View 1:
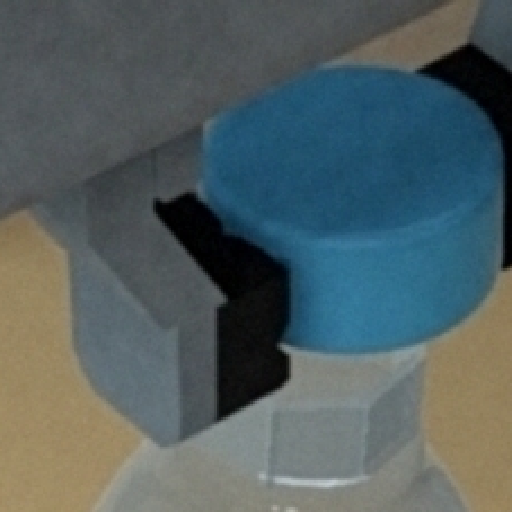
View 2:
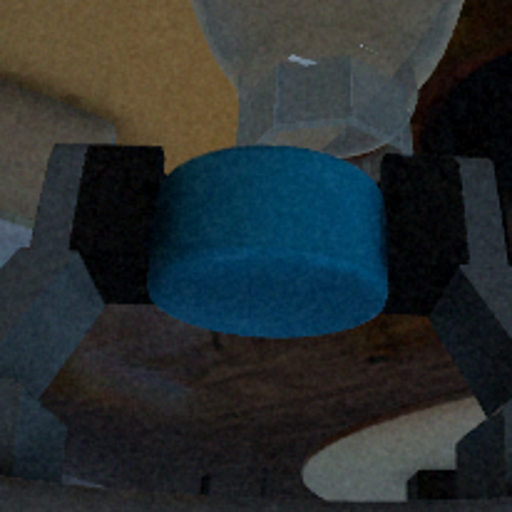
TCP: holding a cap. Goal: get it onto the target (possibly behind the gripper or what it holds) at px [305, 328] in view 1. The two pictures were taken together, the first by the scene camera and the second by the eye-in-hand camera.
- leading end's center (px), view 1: (352, 266)
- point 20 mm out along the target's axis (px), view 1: (318, 180)
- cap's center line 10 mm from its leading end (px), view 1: (351, 188)
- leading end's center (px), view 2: (271, 201)
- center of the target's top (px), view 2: (327, 177)
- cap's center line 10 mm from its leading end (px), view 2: (268, 269)
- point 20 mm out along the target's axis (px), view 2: (326, 308)
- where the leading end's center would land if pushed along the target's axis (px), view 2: (272, 182)
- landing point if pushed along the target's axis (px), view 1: (350, 289)
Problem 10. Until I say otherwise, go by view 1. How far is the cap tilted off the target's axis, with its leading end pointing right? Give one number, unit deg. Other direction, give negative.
+5
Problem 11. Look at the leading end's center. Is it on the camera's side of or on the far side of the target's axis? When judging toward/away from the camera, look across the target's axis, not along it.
far side
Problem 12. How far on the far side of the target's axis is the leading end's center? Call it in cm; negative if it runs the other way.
+0.6
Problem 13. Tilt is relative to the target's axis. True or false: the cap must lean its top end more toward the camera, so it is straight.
True
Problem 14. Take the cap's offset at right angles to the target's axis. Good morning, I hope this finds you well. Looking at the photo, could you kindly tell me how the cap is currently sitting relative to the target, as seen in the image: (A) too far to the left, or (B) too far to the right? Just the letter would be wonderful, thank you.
B
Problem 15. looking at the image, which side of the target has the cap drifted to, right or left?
right
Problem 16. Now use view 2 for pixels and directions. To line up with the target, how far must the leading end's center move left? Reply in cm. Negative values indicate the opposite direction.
-0.8
